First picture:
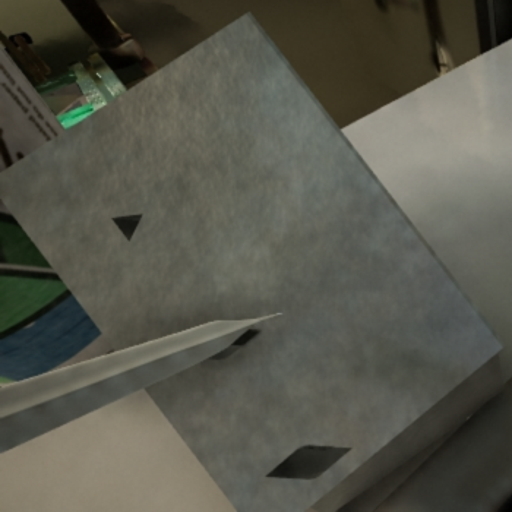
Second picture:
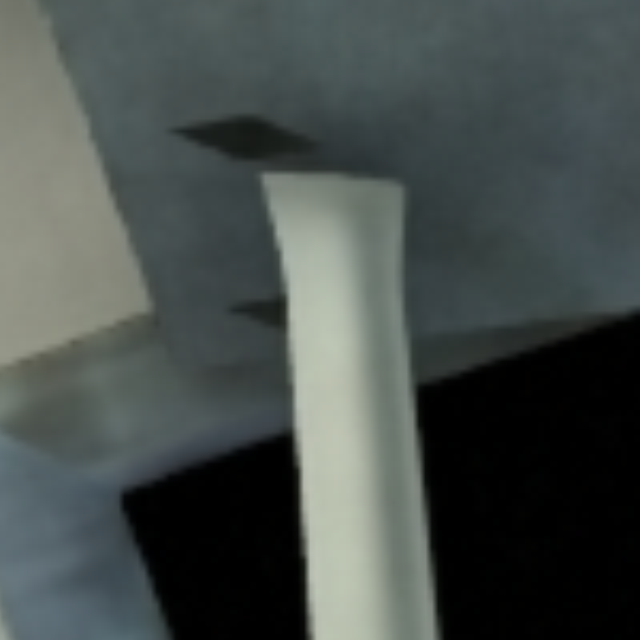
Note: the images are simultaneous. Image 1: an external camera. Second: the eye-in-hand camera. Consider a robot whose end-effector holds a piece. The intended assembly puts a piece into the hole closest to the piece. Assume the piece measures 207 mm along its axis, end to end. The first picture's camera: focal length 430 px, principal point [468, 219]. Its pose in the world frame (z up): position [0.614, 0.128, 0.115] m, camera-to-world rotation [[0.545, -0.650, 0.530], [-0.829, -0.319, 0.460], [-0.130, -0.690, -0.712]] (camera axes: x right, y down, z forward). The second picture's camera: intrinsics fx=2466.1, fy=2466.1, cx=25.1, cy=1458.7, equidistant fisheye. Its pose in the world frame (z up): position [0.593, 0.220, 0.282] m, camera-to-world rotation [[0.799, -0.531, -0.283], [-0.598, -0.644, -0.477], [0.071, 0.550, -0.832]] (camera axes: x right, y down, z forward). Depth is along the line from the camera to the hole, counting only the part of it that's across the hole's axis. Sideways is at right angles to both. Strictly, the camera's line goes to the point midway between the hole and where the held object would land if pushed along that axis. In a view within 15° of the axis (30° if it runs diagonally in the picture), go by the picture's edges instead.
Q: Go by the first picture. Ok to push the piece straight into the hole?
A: No. Move the piece 1.2 mm toward the bottom of the picture and 7.1 mm further from the camera. Then slide it straight in.
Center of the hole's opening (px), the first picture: [218, 342]
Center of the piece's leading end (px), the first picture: [241, 325]
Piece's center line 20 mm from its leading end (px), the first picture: [161, 355]
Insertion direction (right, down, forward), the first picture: [-0.09, 0.08, 0.99]
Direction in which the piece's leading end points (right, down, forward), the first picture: [-0.07, 0.08, 0.99]
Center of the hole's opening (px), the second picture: [248, 138]
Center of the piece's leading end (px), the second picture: [333, 176]
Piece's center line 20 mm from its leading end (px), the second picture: [350, 339]
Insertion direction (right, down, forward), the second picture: [-0.01, -0.96, 0.26]
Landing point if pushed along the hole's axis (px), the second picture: [328, 132]
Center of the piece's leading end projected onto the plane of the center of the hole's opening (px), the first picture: [256, 320]
